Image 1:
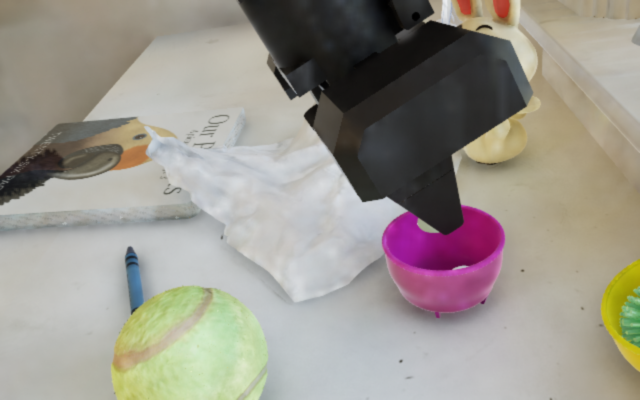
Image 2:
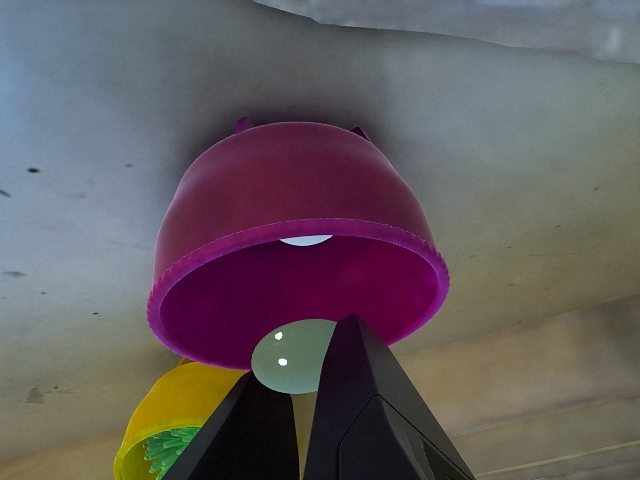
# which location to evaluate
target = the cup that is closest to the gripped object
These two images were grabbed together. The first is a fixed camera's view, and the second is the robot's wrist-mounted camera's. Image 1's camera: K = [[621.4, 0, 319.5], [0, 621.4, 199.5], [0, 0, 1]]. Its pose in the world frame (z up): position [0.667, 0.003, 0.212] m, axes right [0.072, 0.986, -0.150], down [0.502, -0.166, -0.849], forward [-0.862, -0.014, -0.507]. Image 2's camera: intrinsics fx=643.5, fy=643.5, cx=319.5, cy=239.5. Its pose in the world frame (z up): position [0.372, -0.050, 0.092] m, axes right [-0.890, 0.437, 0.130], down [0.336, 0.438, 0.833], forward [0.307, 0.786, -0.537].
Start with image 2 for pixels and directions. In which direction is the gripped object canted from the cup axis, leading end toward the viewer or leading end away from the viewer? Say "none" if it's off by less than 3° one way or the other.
away

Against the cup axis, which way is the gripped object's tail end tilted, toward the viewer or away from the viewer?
toward

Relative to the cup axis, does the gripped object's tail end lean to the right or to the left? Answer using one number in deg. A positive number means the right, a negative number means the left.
4

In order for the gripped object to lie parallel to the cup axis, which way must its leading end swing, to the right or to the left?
right

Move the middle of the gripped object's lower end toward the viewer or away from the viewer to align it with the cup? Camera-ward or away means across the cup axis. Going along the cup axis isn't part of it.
away
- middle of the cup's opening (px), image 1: [442, 235]
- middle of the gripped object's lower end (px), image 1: [439, 224]
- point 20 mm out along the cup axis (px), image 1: [439, 200]
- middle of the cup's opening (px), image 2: [302, 314]
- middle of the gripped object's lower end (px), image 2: [302, 343]
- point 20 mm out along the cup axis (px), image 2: [314, 413]
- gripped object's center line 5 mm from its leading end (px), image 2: [307, 366]
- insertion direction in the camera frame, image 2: [-0.13, -0.83, 0.54]
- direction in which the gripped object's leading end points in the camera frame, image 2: [-0.19, -0.74, 0.65]
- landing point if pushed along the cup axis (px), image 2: [298, 313]
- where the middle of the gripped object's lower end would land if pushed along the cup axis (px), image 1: [440, 235]
